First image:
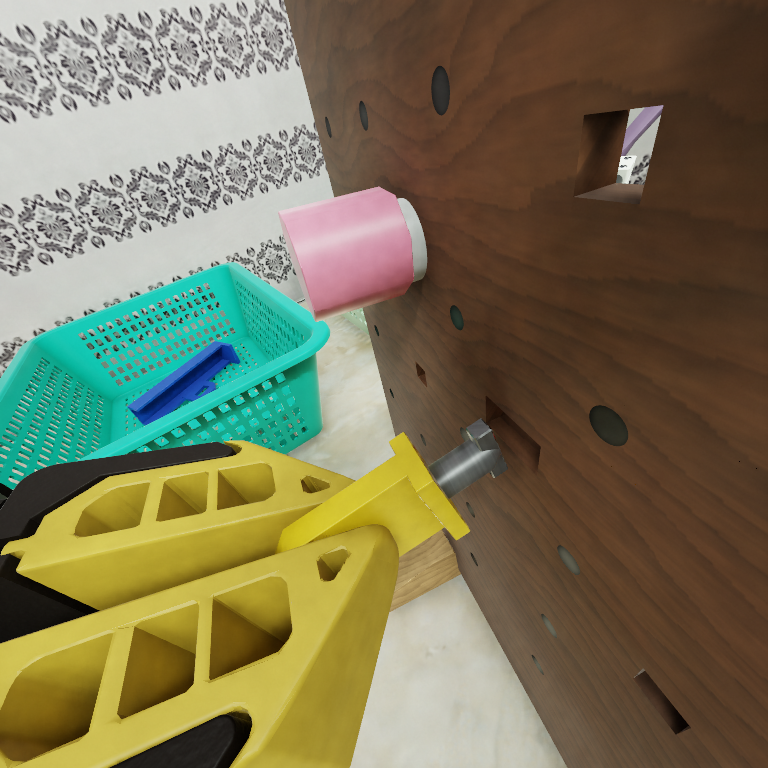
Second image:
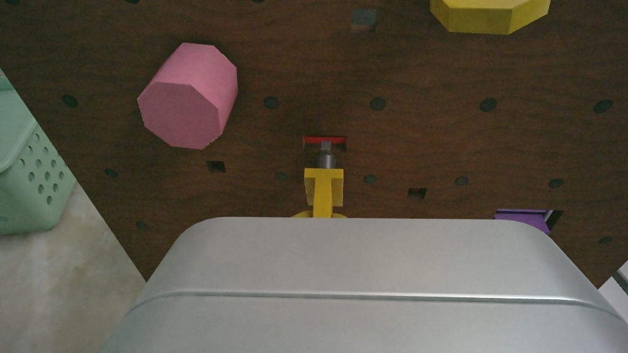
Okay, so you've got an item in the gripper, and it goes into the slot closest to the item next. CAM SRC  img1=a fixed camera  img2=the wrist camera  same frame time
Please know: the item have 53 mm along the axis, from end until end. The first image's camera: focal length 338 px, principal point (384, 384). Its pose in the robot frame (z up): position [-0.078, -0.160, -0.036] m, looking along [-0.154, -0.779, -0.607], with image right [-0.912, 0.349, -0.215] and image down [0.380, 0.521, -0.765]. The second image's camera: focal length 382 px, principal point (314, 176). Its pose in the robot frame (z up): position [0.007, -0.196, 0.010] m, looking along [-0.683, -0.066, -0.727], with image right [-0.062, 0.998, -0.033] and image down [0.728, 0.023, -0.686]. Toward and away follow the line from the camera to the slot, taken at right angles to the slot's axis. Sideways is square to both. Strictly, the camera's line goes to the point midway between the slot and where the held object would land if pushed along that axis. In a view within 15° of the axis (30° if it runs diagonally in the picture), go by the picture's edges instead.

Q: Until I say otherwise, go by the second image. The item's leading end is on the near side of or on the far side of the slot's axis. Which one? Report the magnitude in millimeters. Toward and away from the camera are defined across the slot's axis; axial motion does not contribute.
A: far side, 0.4 mm
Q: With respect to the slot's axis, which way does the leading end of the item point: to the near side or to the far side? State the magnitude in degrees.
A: near side, 16 degrees
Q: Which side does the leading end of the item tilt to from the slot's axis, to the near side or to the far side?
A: near side
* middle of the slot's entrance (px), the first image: (510, 433)
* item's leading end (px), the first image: (495, 444)
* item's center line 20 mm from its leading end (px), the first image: (418, 495)
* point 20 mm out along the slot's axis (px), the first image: (428, 470)
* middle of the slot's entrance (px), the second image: (324, 143)
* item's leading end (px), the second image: (326, 151)
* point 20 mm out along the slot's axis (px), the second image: (322, 178)
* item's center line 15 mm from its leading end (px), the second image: (324, 184)
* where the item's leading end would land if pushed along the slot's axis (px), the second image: (326, 144)
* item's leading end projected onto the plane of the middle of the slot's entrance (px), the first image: (512, 436)
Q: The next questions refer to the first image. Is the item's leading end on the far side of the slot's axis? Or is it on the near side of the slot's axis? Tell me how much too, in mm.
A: near side, 0.1 mm
